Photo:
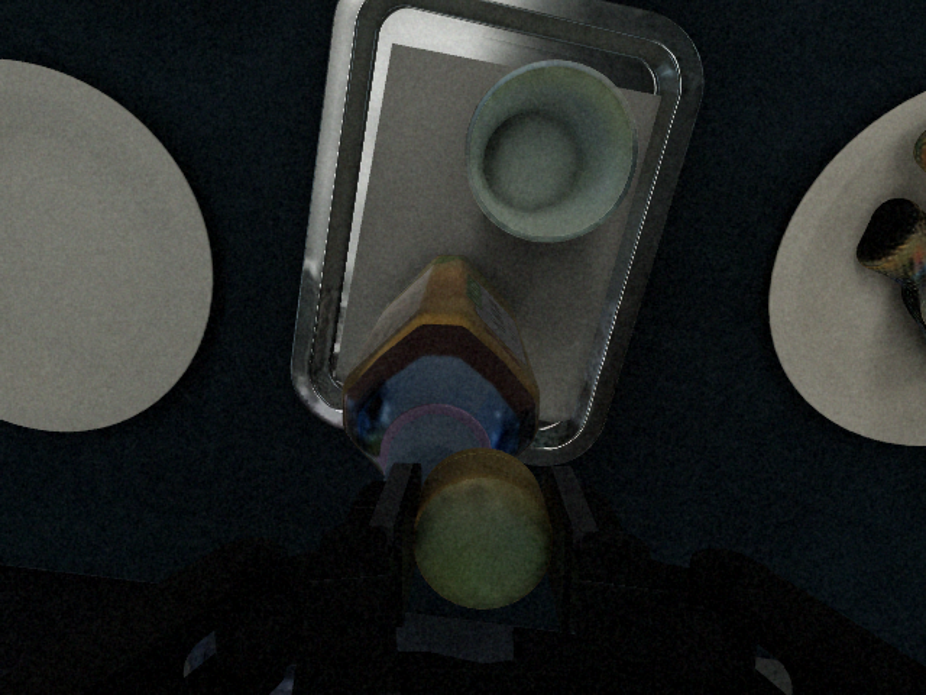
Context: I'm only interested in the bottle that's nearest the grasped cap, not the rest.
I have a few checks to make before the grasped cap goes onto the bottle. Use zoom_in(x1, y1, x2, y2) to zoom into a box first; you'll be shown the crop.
zoom_in(310, 380, 610, 680)
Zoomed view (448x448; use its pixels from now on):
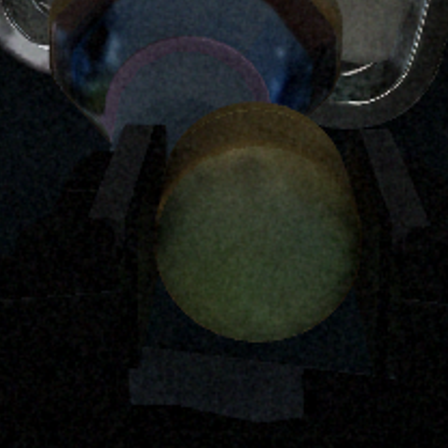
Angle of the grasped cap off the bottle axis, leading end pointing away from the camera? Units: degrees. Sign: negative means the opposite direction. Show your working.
Leading end at (254, 191)
20 mm back along its center line: (256, 242)
If it were straight, that would be at (256, 262)
The difference has a component of 19.5 px towards the camera
At about 5.78 px/mm, that's 19.5 / 5.78 = 3.4 mm
Its tail end leans asin(3.4 / 20) = 10° that way, so its leading end points away from the camera
Answer: 10
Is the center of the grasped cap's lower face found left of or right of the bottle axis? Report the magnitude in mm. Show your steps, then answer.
Leading end at (254, 191), bottle at (183, 166)
Gap along the axis ≈ 8.9 mm
Pushed straight on, it lands at (254, 165)
Its miss has a component of 71.1 px right
Scale that way ≈ 5.5 px/mm
Offset = 71.1 / 5.5 = 12.9 mm
Answer: right, 12.9 mm
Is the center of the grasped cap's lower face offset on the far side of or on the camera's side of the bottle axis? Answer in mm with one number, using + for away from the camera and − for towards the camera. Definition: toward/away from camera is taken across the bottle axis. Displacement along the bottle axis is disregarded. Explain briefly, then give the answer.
Leading end at (254, 191), bottle at (183, 166)
Gap along the axis ≈ 8.9 mm
Pushed straight on, it lands at (254, 165)
Its miss has a component of 4.7 px towards the camera
Scale that way ≈ 4.91 px/mm
Offset = 4.7 / 4.91 = 1.0 mm
Answer: -1.0
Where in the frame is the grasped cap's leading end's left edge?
(161, 186)
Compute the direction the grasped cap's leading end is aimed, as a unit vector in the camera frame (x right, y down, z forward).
[0.02, -0.11, 0.99]
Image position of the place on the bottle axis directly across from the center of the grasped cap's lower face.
(179, 192)
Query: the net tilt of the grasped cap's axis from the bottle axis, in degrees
10°
